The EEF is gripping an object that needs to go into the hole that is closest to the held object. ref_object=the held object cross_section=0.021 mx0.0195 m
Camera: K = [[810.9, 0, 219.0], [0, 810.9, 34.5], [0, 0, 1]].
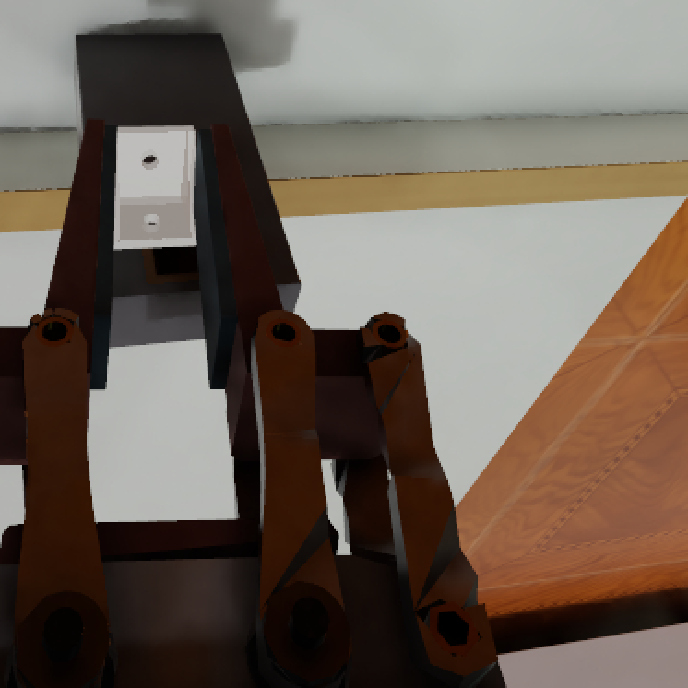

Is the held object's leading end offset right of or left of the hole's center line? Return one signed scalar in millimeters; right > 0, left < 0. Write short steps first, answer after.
Leading end at (149, 222), hole at (194, 238)
Gap along the axis ≈ 7.7 mm
Pushed straight in, it lands at (147, 242)
Its miss has a component of 46.2 px left
Scale that way ≈ 3.87 px/mm
Offset = 46.2 / 3.87 = 11.9 mm
Final answer: -11.9
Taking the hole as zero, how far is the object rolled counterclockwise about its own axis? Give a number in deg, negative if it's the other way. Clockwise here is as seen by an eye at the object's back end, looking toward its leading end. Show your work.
Across its leading end, its midline runs from (107, 223) to (191, 220)
Matched to the hole, that would run from (107, 223) to (190, 220)
So it's rolled about 1° clockwise
Final answer: -1
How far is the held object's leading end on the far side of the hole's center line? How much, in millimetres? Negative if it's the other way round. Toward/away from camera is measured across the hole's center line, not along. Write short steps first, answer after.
Leading end at (149, 222), hole at (194, 238)
Gap along the axis ≈ 7.7 mm
Pushed straight in, it lands at (147, 242)
Its miss has a component of 10.3 px closer to the camera
Scale that way ≈ 3.05 px/mm
Offset = 10.3 / 3.05 = 3.4 mm
Final answer: -3.4
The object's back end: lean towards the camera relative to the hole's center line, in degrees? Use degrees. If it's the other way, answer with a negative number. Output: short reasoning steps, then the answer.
Leading end at (149, 222)
20 mm back along its center line: (156, 155)
If it were straight, that would be at (156, 165)
The difference has a component of 10.9 px farther from the camera
At about 2.98 px/mm, that's 10.9 / 2.98 = 3.7 mm
Its back end leans asin(3.7 / 20) = 11° that way, so its leading end points closer to the camera
Final answer: -11
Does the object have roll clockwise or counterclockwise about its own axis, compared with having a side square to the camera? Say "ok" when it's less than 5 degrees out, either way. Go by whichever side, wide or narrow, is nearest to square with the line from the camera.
Counterclockwise
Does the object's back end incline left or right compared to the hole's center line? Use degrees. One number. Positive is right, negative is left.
-2
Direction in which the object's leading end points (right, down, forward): [-0.11, 0.90, 0.42]
